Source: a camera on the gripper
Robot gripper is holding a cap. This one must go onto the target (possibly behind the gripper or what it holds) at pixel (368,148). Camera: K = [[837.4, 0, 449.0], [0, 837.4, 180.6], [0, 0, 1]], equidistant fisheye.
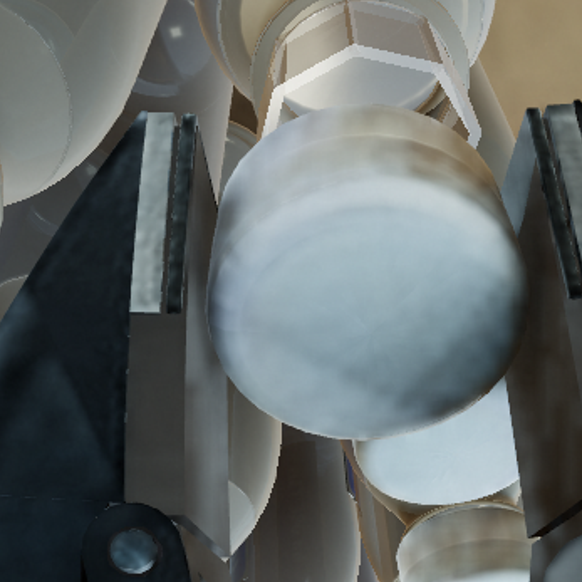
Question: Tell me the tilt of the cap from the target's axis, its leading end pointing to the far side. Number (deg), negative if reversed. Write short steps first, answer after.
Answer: If it were straight, the cap would be seen about 37° from end-on
It's seen about 31° from end-on
Its tail end leans 37 - 31 = 6° to the near side, so its leading end points to the far side
So: 6

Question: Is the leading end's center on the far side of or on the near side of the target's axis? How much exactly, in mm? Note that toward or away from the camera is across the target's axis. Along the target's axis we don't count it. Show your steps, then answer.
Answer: Leading end at x=361, y=233, target at x=368, y=148
Gap along the axis ≈ 8.6 mm
Pushed straight on, it lands at x=355, y=191
Its miss has a component of 40.2 px to the far side
Scale that way ≈ 7.09 px/mm
Offset = 40.2 / 7.09 = 5.7 mm
So: 5.7 mm to the far side

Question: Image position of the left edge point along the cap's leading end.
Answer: x=220, y=251

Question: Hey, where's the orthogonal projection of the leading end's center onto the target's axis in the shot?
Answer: x=374, y=189
